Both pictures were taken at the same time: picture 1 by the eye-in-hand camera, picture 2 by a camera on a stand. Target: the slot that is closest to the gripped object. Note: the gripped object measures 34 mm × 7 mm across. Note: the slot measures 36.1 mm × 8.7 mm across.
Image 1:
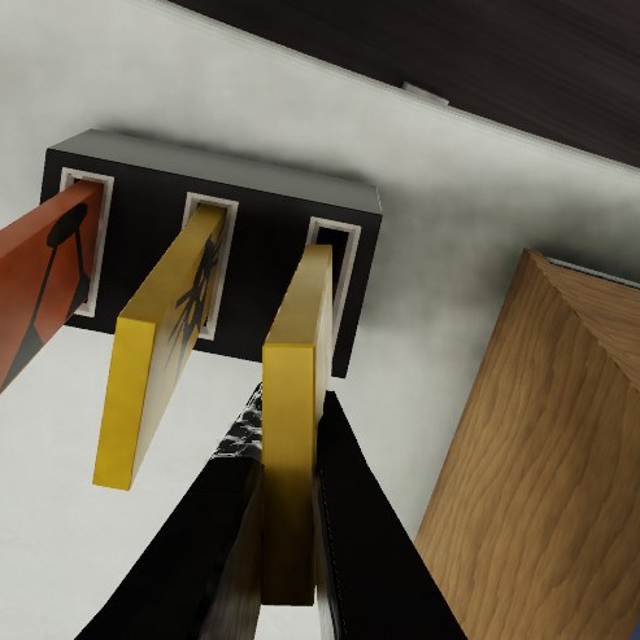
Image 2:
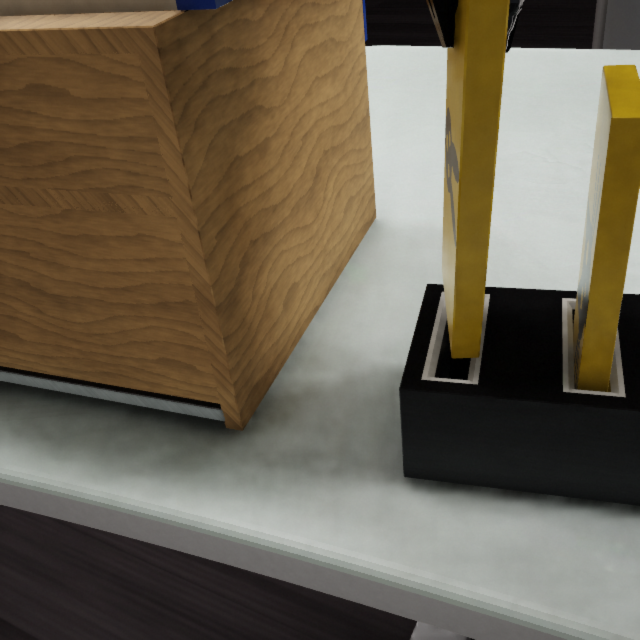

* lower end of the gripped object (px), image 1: [319, 307]
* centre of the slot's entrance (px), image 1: [321, 291]
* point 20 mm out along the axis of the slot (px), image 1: [319, 324]
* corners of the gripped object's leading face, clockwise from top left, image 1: [306, 244], [332, 244], [331, 370], [305, 370]
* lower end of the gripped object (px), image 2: [459, 311]
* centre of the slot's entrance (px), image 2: [458, 333]
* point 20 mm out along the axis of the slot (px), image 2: [458, 270]
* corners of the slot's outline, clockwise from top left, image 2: [446, 295], [483, 297], [471, 379], [429, 375]
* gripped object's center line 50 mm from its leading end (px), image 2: [467, 152]
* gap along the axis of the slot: 6.1 mm
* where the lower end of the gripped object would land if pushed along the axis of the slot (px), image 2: [459, 329]
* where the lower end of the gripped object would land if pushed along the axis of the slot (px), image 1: [319, 297]
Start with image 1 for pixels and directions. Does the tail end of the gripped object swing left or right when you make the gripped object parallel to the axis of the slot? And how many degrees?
right, 1°
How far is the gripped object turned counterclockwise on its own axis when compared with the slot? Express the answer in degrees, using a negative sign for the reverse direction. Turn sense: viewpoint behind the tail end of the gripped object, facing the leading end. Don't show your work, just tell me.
+11
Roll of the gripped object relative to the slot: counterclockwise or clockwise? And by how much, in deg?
counterclockwise, 11°
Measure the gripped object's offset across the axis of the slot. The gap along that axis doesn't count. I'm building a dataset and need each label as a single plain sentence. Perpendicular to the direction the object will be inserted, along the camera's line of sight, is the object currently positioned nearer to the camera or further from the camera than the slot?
It is positioned further from the camera.
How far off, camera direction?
2.0 mm too far from the camera.
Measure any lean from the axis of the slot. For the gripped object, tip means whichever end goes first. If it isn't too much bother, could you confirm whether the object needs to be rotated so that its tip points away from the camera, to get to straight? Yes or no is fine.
No
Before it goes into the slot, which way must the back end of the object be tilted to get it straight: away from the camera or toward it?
The back end must be tilted 12° away from the camera.
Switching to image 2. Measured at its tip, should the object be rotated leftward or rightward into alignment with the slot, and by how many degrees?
Rightward, 2°
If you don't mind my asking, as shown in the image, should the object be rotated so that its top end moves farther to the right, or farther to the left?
Its top end should move 2° farther to the left.
